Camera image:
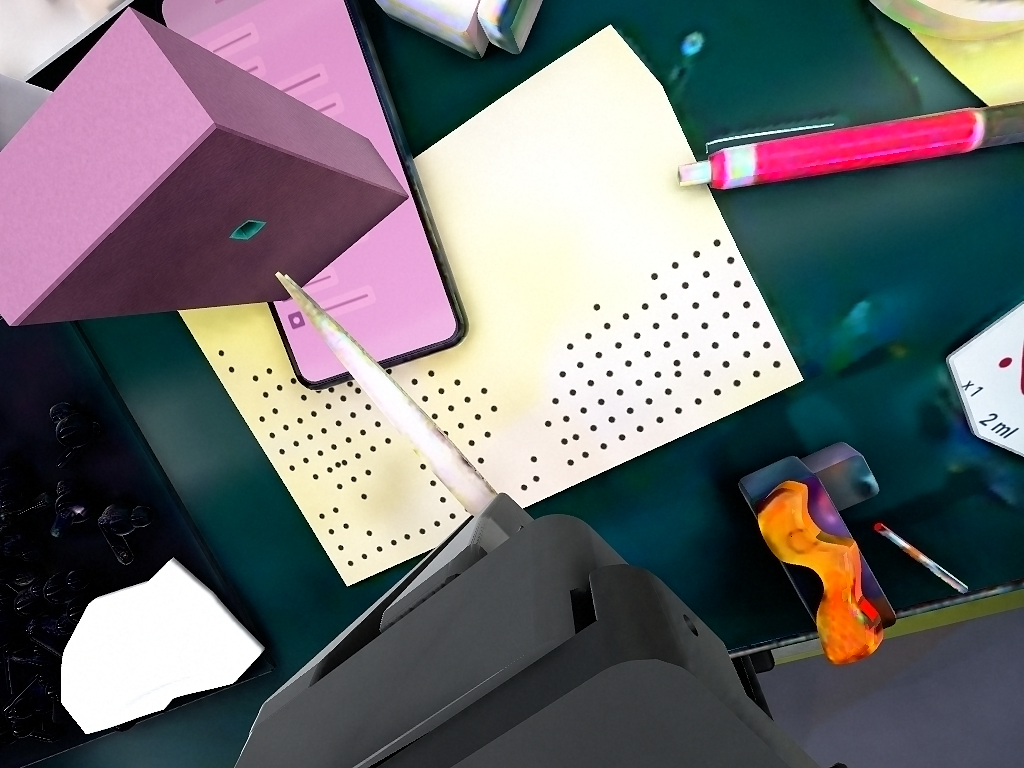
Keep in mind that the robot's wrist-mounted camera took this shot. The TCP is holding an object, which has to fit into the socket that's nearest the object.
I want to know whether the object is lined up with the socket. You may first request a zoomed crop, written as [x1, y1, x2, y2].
[160, 200, 370, 410]
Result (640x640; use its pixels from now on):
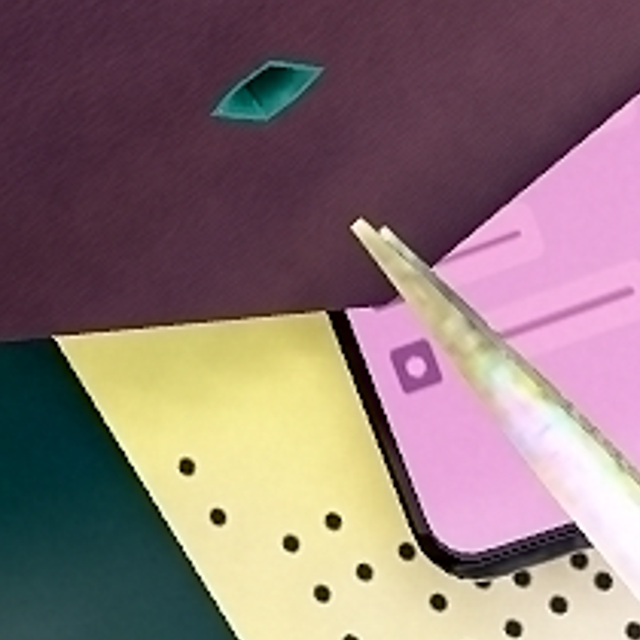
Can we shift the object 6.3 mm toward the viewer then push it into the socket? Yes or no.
No. Tilt the object's tail end 5° to the left, pivoting on its leading end. Roll it 12° anticlockwise, as seen from its tail end. Then make that move, and slide it straight in.
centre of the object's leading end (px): [368, 226]
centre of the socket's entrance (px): [268, 91]
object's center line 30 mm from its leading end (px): [586, 473]
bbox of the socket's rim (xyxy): [219, 65, 315, 116]
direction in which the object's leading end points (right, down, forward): [-0.65, -0.76, -0.06]
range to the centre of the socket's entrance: 17.2 cm
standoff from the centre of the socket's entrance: 12.4 mm
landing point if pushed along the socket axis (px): [285, 114]
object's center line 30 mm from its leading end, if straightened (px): [564, 490]
